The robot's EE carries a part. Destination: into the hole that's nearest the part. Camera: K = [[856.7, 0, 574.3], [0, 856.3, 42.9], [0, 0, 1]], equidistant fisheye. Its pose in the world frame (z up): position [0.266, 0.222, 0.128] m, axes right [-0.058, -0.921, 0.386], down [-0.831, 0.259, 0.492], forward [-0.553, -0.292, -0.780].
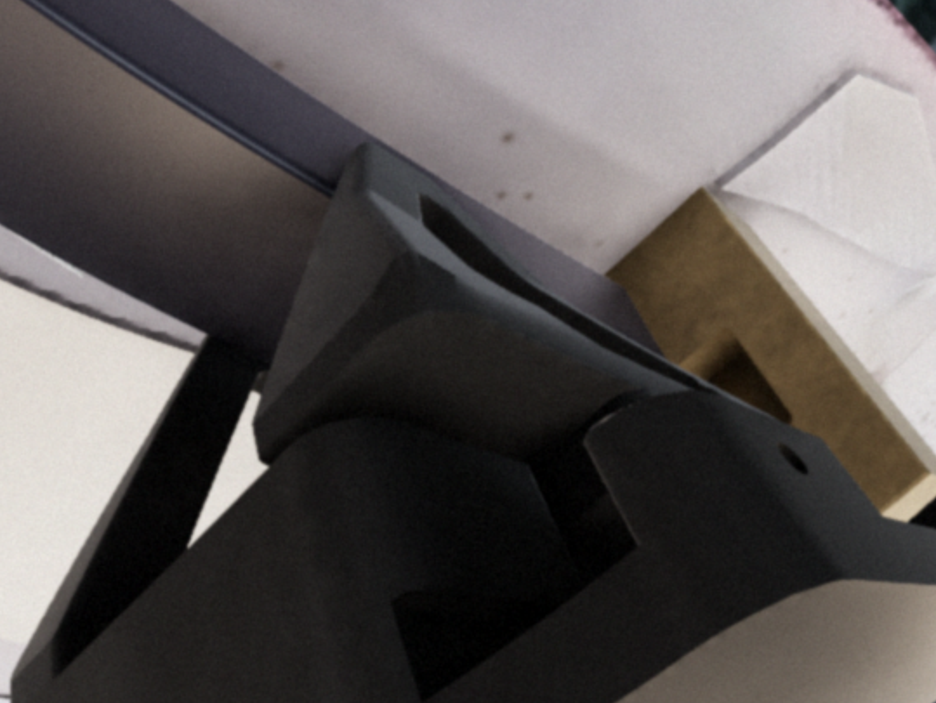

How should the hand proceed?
Tilt the part's back end 6° to the near side, pivoting on its leading end. Move the part 0.7 mm toward the bottom of the picture and 19.4 mm to the near side. Then push it straight in.
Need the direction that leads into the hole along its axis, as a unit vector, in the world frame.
[-0.81, -0.59, 0.00]
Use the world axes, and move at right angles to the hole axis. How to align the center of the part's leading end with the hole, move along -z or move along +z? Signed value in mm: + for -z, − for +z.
-16.7
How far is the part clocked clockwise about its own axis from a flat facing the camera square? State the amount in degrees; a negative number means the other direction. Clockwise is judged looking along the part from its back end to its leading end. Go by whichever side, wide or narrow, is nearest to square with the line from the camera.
31
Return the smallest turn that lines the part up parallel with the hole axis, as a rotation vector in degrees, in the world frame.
[3, -5, -3]
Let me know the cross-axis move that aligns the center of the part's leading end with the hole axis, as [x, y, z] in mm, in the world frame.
[5.7, -7.9, 16.7]
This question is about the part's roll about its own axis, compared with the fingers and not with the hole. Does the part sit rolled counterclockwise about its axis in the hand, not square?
no
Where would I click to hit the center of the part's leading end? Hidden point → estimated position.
(592, 379)
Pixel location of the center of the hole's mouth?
(695, 423)
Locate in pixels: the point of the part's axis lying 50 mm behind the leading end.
(409, 293)
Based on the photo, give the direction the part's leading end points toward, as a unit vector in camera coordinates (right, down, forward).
[0.65, 0.54, 0.53]
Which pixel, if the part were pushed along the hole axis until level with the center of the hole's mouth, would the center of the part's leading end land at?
(627, 393)
